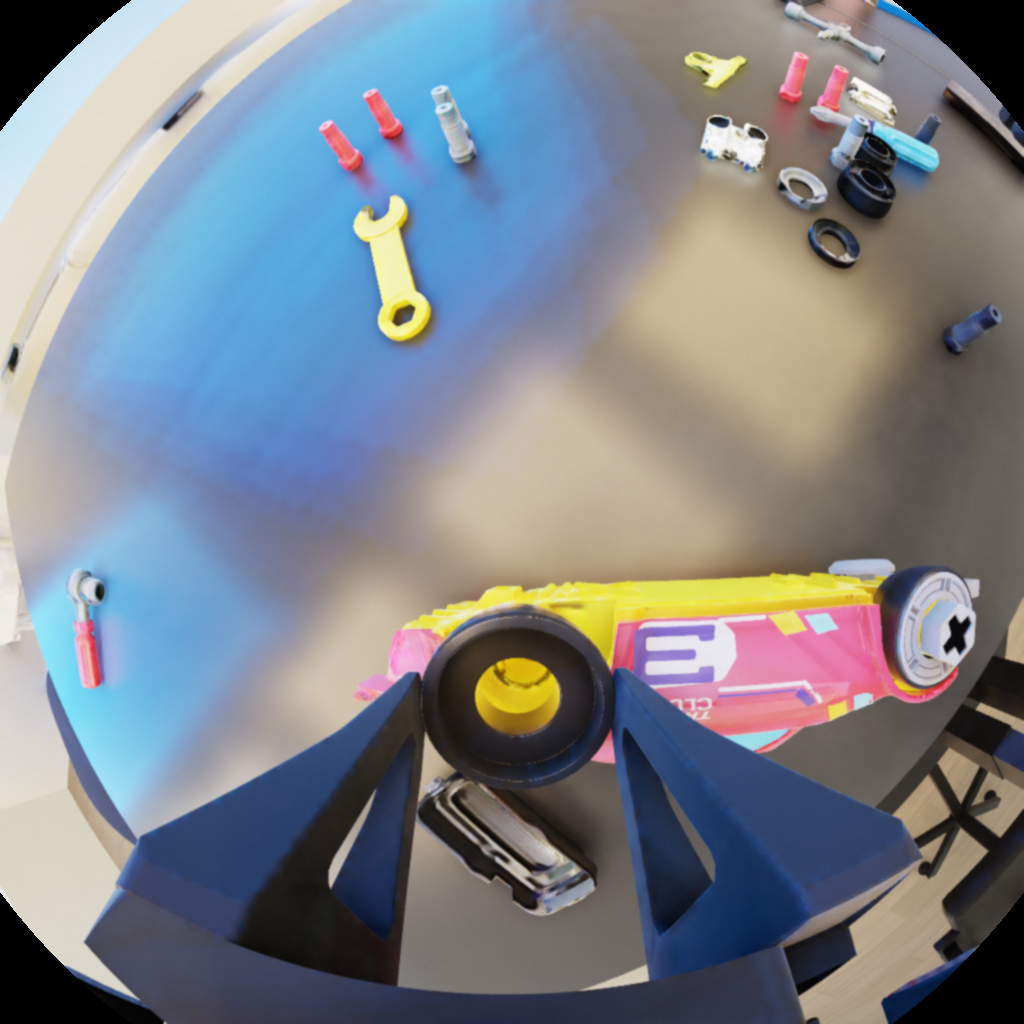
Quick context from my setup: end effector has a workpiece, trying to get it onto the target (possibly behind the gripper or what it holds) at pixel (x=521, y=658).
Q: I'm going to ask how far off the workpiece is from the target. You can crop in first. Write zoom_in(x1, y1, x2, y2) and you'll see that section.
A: zoom_in(420, 570, 660, 810)
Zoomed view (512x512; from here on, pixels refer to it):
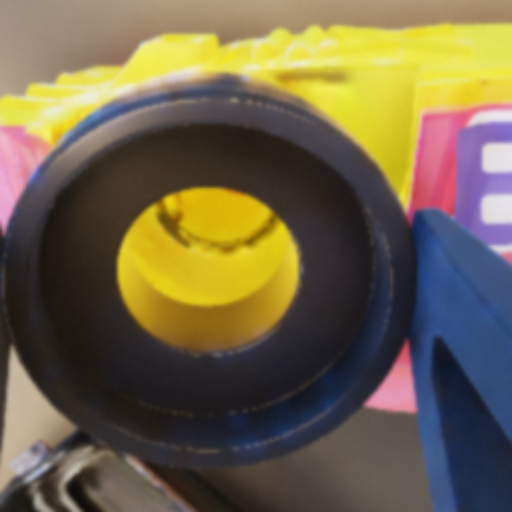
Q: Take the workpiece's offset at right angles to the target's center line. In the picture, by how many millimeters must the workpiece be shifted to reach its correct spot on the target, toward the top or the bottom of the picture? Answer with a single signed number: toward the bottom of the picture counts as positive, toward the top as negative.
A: -4.8 mm
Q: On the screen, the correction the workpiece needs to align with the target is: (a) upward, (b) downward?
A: (a) upward
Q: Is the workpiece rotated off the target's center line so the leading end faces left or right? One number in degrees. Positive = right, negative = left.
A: -11
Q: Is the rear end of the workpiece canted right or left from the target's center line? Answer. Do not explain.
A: Right
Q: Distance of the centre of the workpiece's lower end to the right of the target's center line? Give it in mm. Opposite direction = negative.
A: -0.3
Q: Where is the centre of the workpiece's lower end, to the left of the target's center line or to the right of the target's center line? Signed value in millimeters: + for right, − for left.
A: -0.3
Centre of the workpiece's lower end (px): (207, 232)
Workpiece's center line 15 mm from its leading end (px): (208, 272)
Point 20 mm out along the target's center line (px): (185, 231)
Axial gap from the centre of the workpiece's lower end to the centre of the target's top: 4.8 mm
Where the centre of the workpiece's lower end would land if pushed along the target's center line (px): (214, 222)
